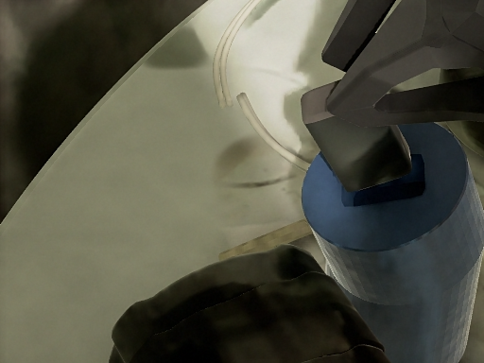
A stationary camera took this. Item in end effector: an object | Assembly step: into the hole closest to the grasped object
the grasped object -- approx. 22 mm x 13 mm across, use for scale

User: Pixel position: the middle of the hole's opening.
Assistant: (382, 180)
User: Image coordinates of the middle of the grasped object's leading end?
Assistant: (378, 170)
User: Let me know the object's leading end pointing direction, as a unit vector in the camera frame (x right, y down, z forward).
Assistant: [0.42, 0.59, 0.69]
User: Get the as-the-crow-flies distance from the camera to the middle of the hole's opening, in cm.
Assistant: 41.7 cm
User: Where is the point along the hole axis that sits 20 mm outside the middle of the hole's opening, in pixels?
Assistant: (366, 139)
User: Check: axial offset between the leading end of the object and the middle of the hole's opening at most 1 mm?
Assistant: no
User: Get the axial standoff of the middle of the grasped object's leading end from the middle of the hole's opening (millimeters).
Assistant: 5 mm
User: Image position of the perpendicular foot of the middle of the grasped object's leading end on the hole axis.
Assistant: (379, 170)
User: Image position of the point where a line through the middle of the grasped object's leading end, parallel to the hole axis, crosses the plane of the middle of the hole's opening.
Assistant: (382, 179)
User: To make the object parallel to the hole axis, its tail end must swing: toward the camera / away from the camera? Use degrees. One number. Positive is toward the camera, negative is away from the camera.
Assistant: 2
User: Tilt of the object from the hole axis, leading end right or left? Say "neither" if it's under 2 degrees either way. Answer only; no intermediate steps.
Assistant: right
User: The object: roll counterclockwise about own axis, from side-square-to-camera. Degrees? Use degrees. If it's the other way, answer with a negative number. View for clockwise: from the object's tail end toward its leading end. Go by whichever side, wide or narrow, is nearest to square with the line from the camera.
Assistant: -17
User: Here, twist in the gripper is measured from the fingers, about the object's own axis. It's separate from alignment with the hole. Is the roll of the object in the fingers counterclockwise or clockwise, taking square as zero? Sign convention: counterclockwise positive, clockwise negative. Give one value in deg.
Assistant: 11
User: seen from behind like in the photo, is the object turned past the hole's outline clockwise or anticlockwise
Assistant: anticlockwise
